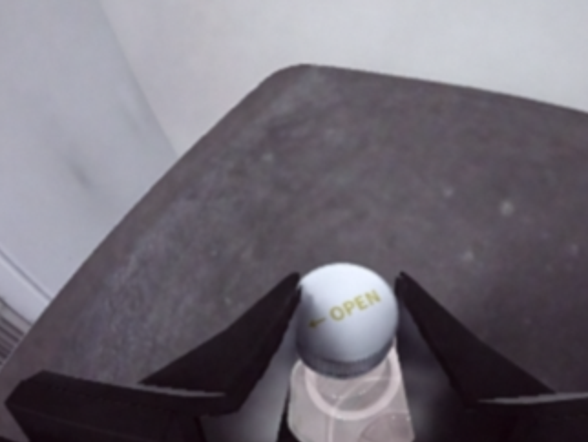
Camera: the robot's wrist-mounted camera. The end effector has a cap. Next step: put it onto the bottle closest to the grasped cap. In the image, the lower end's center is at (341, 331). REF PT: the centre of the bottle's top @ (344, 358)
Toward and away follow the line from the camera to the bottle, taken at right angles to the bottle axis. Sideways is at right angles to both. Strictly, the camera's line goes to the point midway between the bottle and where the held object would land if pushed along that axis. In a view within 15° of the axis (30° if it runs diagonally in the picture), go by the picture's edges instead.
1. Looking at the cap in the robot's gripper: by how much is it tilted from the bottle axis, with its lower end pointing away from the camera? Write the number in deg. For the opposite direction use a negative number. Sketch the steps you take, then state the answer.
Lower end at (341, 331)
10 mm back along its center line: (343, 317)
If it were straight, that would be at (334, 316)
The difference has a component of 4.2 px nearer to the camera
At about 3.18 px/mm, that's 4.2 / 3.18 = 1.3 mm
Its upper end leans asin(1.3 / 10) = 7° that way, so its lower end points further from the camera
So: +7

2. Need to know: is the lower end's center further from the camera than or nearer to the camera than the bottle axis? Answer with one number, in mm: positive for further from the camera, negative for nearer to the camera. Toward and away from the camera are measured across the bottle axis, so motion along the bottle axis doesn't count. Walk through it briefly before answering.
Lower end at (341, 331), bottle at (344, 358)
Gap along the axis ≈ 3.7 mm
Pushed straight on, it lands at (344, 336)
Its miss has a component of 19.2 px further from the camera
Scale that way ≈ 3.02 px/mm
Offset = 19.2 / 3.02 = 6.4 mm
So: +6.4

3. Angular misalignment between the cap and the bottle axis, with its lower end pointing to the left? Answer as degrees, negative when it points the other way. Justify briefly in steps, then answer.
Lower end at (341, 331)
10 mm back along its center line: (343, 317)
If it were straight, that would be at (334, 316)
The difference has a component of 7.0 px to the right
At about 3.67 px/mm, that's 7.0 / 3.67 = 1.9 mm
Its upper end leans asin(1.9 / 10) = 11° that way, so its lower end points to the left
So: +11

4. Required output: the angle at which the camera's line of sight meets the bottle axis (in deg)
24°

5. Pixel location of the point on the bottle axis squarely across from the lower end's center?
(342, 353)
